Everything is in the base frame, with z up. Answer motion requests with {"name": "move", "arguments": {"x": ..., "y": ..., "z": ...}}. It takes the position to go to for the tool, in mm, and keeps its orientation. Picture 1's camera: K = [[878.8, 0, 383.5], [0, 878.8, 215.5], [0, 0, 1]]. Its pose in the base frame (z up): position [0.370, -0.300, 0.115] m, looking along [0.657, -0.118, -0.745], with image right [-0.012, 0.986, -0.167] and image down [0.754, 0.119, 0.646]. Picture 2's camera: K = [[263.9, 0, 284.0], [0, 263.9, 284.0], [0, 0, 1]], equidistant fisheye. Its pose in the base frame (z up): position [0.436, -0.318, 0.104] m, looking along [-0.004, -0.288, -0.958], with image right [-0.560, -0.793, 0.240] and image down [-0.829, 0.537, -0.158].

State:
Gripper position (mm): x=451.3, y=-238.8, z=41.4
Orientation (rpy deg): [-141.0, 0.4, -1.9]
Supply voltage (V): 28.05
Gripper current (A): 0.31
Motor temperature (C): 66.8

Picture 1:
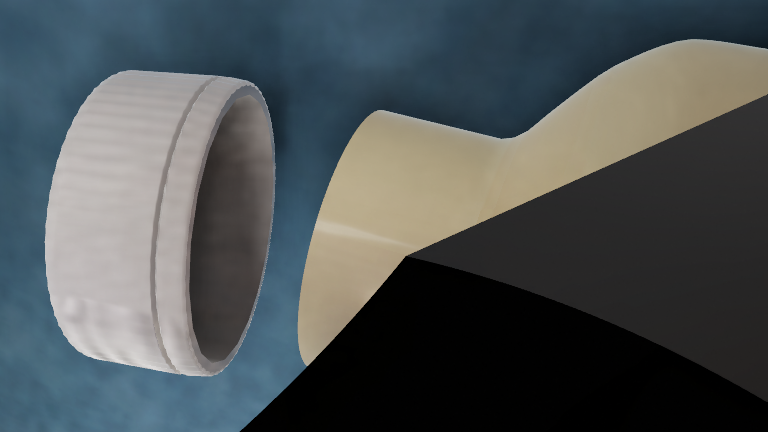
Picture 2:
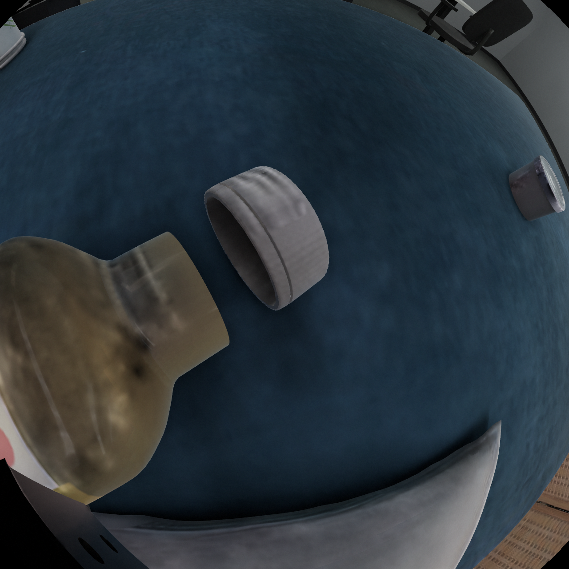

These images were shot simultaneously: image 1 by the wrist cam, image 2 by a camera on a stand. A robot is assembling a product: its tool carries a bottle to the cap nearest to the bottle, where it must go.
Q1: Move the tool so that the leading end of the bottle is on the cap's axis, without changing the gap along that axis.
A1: {"name": "move", "arguments": {"x": 454.0, "y": -238.8, "z": 39.2}}
